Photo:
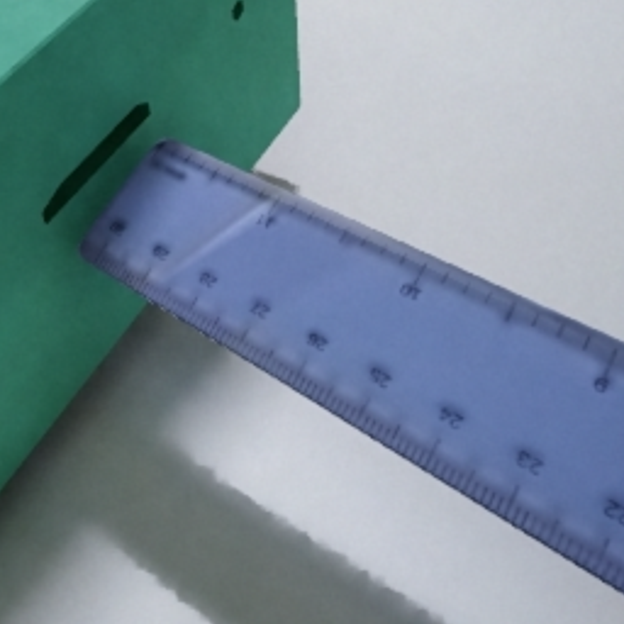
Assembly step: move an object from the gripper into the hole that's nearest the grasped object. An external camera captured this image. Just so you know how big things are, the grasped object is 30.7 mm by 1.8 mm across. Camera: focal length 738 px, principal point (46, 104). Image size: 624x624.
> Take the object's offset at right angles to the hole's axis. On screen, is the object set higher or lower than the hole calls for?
lower

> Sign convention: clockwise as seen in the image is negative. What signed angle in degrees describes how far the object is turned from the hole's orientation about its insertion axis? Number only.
14

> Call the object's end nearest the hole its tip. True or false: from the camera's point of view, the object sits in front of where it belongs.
False

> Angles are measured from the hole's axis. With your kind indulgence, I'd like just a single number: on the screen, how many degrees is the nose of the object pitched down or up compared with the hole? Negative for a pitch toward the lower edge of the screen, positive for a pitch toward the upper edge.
+4°

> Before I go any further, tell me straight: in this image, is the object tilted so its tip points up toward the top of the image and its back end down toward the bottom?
Yes

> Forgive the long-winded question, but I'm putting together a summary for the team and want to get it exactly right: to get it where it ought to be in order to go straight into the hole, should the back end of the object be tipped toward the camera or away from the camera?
Toward

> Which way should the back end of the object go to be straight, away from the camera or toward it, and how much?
Toward the camera, 3 degrees.

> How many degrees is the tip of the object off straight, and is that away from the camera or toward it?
3°, toward the camera
